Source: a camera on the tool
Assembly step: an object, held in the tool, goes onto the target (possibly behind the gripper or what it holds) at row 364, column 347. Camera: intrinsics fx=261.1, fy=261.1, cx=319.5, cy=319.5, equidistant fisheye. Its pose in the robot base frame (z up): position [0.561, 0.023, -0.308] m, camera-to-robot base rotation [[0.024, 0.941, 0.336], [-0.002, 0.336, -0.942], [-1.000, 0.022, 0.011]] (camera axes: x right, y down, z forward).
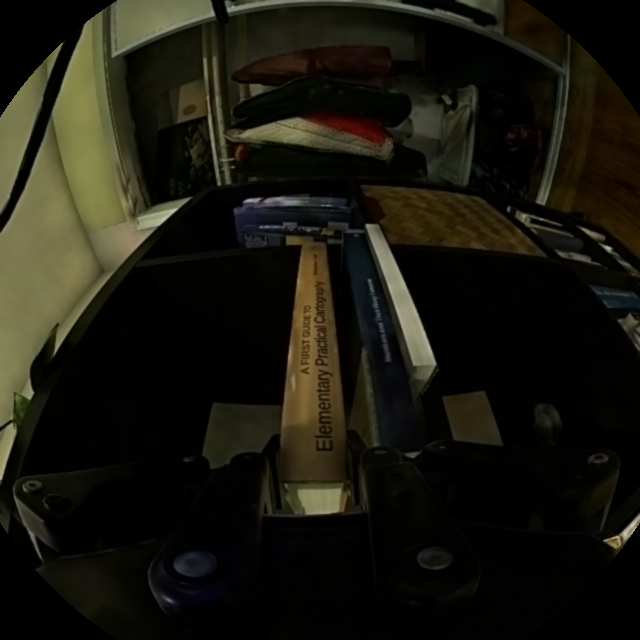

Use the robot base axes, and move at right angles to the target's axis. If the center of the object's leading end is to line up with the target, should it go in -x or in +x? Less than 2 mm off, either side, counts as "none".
+x
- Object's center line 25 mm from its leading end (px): (304, 379)
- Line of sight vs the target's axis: 85°

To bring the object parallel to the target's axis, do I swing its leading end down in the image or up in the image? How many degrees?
Down, 1°
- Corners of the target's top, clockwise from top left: (342, 229), (375, 456), (348, 496), (338, 335)

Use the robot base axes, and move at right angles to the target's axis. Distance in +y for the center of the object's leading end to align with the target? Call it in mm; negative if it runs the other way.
-31
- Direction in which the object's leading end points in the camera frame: [1.00, -0.04, -0.01]
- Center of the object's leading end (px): (333, 378)
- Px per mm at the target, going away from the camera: 0.1

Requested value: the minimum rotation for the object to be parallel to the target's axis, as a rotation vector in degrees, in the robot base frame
[1, -1, 0]

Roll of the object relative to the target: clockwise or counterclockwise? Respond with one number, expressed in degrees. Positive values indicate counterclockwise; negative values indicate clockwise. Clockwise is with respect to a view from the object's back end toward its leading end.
9
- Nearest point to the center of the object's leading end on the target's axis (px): (331, 365)

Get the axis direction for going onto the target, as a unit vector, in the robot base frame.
[0.00, 0.00, -1.00]

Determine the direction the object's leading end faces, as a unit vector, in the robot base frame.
[-0.01, -0.01, -1.00]

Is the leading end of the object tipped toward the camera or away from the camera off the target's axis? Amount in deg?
0°
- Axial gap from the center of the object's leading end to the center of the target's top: 16 mm
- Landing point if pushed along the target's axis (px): (351, 378)
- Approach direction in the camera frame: [1.00, -0.02, -0.01]
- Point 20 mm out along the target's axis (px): (327, 365)
